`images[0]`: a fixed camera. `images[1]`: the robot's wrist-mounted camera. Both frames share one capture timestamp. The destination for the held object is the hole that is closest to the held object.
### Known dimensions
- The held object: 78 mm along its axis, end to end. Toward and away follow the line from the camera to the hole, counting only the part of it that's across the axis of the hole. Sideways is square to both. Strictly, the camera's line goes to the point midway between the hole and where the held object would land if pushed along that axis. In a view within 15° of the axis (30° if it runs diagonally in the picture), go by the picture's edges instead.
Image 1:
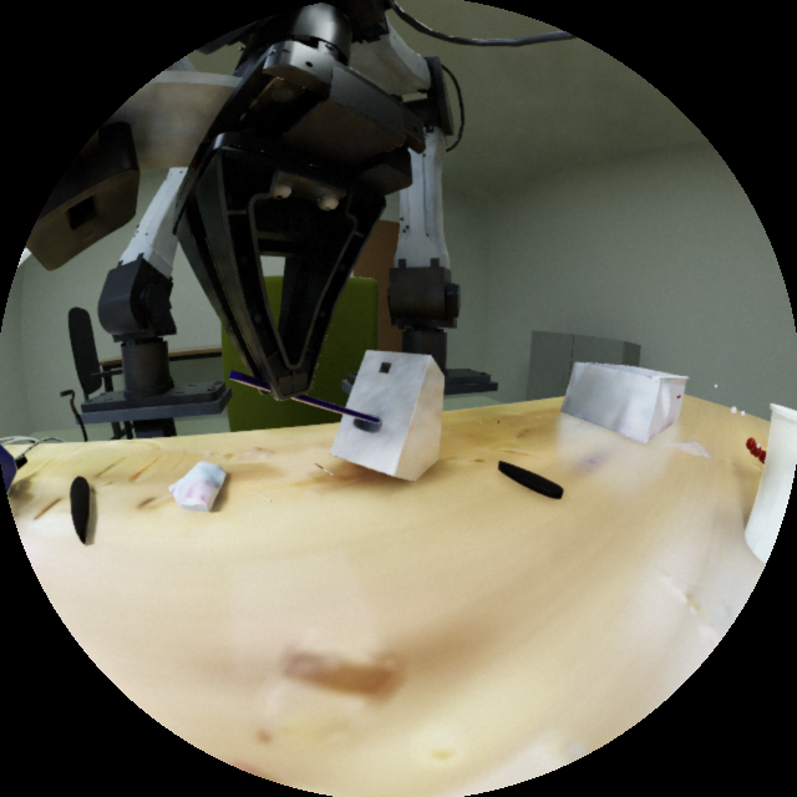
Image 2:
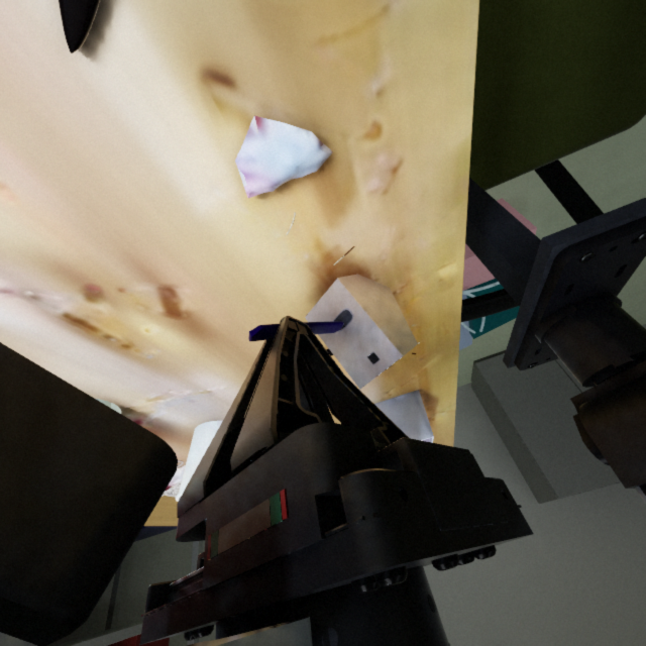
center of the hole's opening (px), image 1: [366, 422]
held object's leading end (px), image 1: [374, 420]
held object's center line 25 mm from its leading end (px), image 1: [339, 409]
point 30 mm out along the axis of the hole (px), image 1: [332, 403]
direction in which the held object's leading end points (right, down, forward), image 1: [0.57, 0.25, 0.78]
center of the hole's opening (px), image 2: [342, 320]
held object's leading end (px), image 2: [340, 327]
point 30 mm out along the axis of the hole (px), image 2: [315, 330]
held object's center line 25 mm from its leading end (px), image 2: [319, 328]
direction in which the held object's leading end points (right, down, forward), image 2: [0.56, -0.02, 0.83]
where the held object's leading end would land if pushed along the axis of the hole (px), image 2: [340, 326]
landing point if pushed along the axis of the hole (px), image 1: [375, 420]
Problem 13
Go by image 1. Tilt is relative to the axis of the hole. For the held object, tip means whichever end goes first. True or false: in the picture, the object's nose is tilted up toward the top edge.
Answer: True
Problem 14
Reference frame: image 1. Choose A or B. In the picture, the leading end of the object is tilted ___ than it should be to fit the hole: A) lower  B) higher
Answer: B
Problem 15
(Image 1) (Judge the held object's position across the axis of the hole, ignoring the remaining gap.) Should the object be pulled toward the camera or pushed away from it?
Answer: pushed
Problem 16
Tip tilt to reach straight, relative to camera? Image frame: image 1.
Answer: 7° away from the camera.
